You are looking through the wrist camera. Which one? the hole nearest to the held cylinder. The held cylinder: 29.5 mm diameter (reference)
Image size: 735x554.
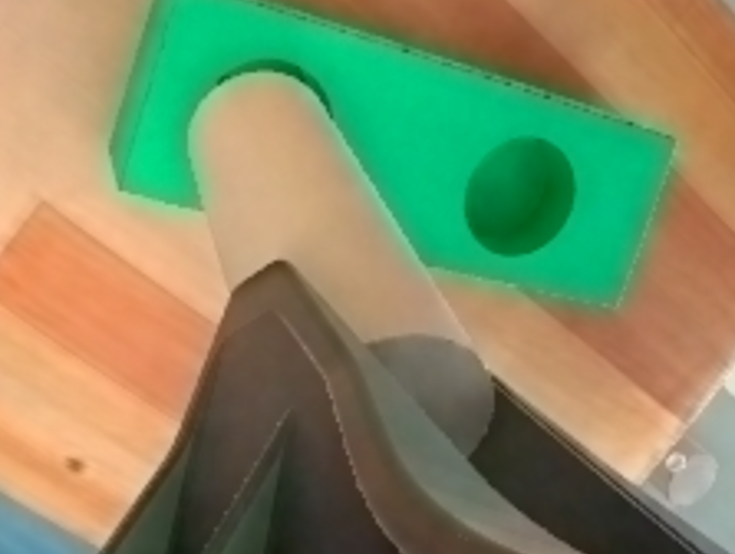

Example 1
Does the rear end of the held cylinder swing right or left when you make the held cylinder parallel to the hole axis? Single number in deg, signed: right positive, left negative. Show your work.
Leading end at [258, 138]
50 mm back along its center line: [315, 265]
If it were straight, that would be at [322, 208]
The difference has a component of 5.6 px left
At about 6.05 px/mm, that's 5.6 / 6.05 = 0.9 mm
Its rear end leans asin(0.9 / 50) = 1° that way, so its leading end points right
=> 1

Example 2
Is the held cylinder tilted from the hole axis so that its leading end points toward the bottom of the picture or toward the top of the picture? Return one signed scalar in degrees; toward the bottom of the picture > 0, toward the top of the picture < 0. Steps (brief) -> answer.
Leading end at [258, 138]
50 mm back along its center line: [315, 265]
If it were straight, that would be at [322, 208]
The difference has a component of 59.1 px toward the bottom of the picture
At about 5.88 px/mm, that's 59.1 / 5.88 = 10.1 mm
Its rear end leans asin(10.1 / 50) = 12° that way, so its leading end points toward the top of the picture
=> -12
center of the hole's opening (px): [266, 127]
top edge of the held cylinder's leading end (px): [260, 71]
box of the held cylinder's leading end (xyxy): [187, 71, 328, 201]
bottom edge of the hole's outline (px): [267, 194]
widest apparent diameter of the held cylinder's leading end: 143 px
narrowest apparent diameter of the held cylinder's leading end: 127 px
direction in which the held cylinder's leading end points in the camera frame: [-0.26, -0.37, 0.89]
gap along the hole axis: 11.5 mm
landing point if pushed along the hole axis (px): [248, 126]
